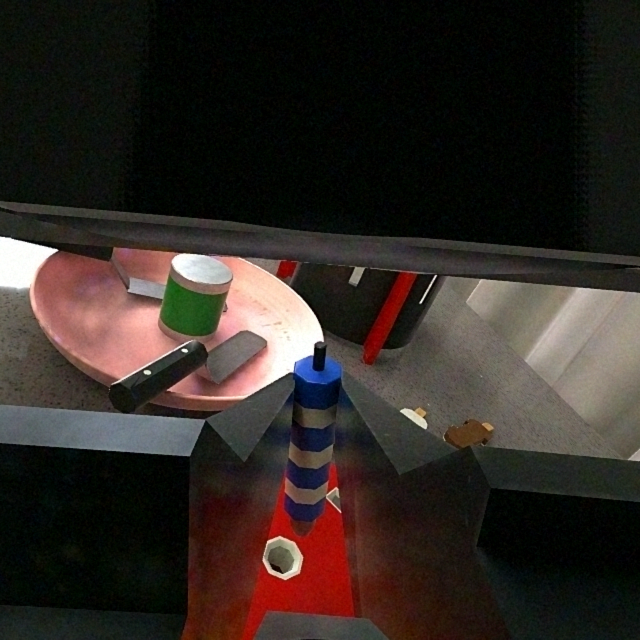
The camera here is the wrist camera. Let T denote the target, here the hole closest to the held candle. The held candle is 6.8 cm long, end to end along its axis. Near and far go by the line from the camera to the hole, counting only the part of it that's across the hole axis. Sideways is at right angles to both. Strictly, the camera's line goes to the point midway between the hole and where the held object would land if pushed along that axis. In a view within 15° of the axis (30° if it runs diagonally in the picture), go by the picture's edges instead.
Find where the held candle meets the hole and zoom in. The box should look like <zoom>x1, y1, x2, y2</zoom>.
<zoom>200, 450, 380, 630</zoom>
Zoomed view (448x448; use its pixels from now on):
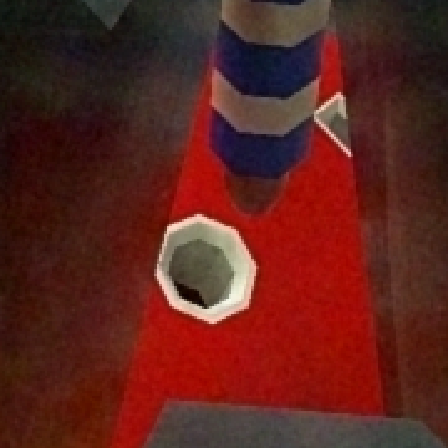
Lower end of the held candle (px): [253, 196]
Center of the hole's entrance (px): [205, 266]
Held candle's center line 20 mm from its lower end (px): [264, 85]
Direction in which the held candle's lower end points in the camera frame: [-0.09, 0.87, 0.48]
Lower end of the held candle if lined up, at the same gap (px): [254, 178]
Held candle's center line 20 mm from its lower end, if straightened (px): [310, 94]
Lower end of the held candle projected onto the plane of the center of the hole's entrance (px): [203, 285]
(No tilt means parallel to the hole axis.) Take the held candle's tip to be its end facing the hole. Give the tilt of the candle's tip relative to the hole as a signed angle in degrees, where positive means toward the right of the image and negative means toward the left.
+14.9°
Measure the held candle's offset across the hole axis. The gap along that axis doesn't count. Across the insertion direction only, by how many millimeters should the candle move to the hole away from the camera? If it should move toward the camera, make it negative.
+2.5 mm
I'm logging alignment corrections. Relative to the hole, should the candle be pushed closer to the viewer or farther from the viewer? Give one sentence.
It should be pushed farther from the viewer.
